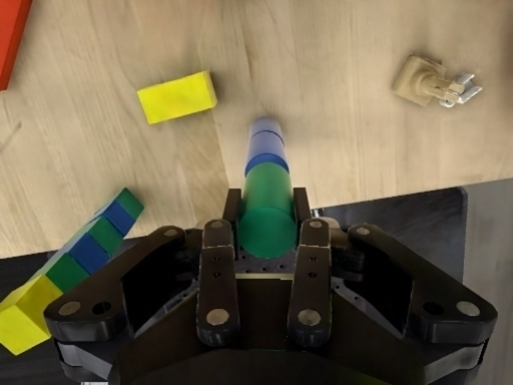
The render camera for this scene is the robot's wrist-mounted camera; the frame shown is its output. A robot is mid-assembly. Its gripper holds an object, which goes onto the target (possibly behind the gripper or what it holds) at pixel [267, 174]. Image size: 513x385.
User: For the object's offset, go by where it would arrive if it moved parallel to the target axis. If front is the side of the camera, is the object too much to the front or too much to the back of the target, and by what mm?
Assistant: Too much to the back, 2.4 mm.
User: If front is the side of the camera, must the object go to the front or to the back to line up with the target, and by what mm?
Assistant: To the front, 2.4 mm.
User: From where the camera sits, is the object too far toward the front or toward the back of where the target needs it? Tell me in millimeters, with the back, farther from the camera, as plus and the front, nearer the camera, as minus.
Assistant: +2.4 mm
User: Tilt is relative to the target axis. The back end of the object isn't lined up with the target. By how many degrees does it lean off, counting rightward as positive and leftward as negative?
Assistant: -2°
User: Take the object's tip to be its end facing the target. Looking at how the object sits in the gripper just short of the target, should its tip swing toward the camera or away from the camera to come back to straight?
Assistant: Its tip should swing 2° away from the camera.
